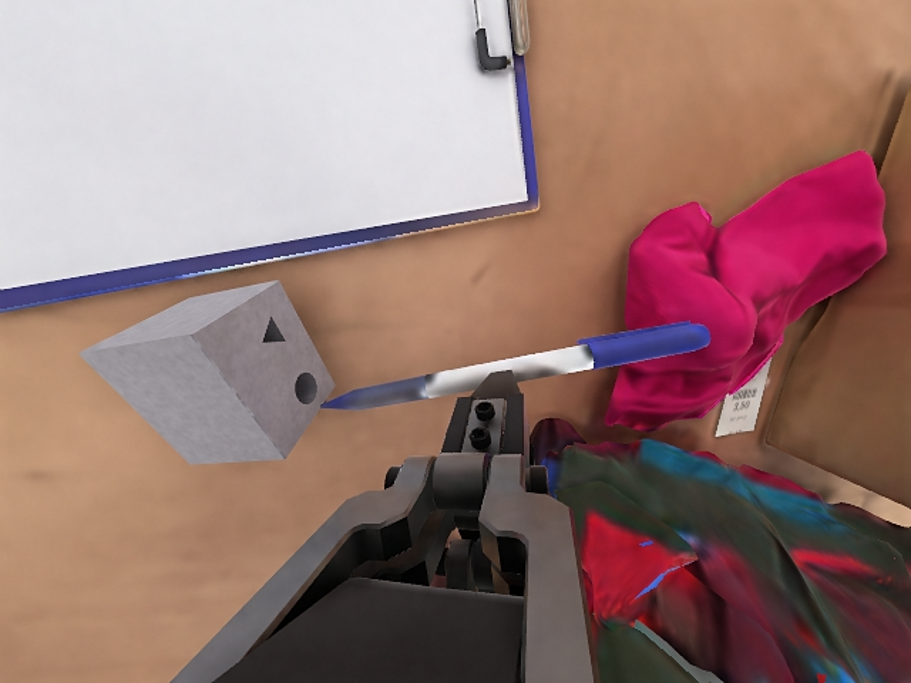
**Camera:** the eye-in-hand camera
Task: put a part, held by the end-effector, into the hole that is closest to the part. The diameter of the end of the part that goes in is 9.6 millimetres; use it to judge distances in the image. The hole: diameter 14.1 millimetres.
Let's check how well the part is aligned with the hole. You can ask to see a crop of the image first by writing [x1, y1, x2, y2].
[250, 310, 410, 470]
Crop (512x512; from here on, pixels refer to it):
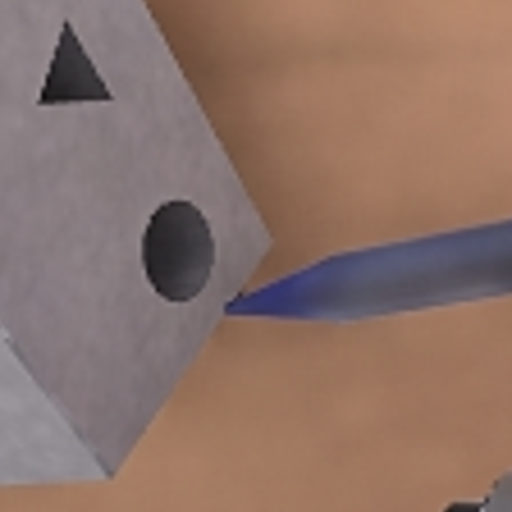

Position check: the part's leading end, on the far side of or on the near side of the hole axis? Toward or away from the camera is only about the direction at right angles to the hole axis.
Near side

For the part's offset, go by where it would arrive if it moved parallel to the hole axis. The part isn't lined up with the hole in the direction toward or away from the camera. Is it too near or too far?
Too near

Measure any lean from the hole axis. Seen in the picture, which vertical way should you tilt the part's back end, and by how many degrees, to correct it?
Down, 5°

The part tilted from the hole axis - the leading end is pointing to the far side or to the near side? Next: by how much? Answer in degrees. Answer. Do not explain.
Near side, 7°
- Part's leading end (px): (226, 309)
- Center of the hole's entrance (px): (179, 250)
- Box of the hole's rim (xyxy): [142, 199, 213, 302]
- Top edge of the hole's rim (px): (177, 199)
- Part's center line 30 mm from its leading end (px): (440, 269)
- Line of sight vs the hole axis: 51°
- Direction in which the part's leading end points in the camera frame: [-0.98, 0.19, 0.08]
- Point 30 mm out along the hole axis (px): (375, 229)
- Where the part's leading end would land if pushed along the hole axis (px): (172, 314)
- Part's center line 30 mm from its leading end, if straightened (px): (431, 290)
